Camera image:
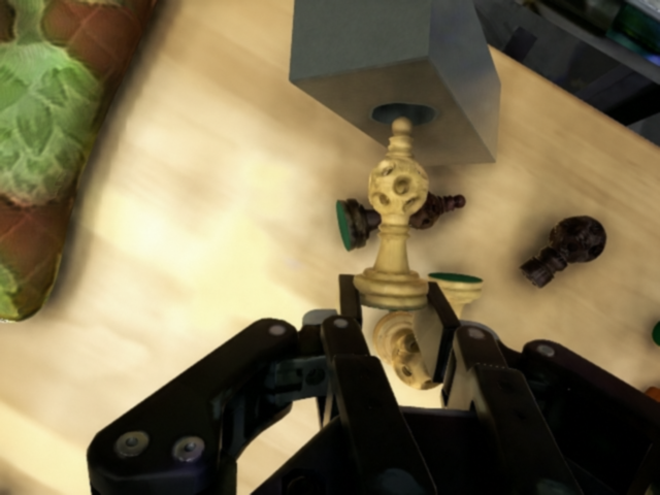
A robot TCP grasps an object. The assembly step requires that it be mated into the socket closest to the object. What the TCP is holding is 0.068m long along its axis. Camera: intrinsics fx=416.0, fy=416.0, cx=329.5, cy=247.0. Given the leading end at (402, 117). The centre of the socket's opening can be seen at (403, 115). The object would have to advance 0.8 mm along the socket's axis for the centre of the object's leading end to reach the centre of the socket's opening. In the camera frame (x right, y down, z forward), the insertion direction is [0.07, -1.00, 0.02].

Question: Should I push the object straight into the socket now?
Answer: Not yet. Tilt the object's back end 5° toward the camera, pivoting on its leading end. Then guide it straight in.
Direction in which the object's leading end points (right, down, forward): [0.06, -1.00, -0.07]
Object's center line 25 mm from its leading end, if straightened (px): (398, 185)
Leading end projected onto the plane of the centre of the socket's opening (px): (403, 115)
